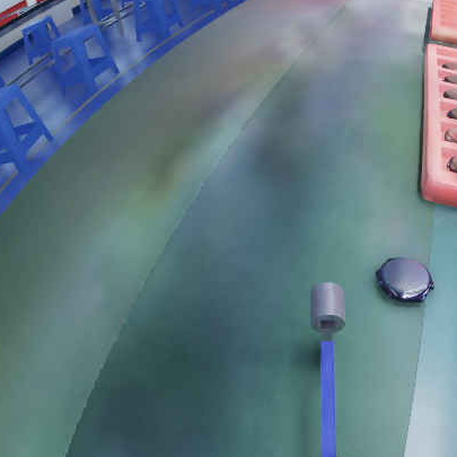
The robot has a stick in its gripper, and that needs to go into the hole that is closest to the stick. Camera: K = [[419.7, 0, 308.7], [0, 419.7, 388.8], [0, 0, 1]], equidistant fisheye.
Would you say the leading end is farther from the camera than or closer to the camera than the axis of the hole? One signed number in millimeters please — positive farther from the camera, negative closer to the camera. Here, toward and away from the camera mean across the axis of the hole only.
-0.4

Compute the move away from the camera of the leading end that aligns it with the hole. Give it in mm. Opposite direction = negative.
0.4

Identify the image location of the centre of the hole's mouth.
[327, 324]

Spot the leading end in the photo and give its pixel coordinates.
[327, 341]

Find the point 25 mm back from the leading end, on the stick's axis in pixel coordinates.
[327, 377]

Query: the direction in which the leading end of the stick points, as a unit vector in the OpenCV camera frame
[0.00, -0.91, 0.42]

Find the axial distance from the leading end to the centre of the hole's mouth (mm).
13.1

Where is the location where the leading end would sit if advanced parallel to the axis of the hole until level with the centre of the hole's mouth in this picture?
[326, 324]

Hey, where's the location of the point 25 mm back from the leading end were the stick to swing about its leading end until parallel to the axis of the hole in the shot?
[327, 377]
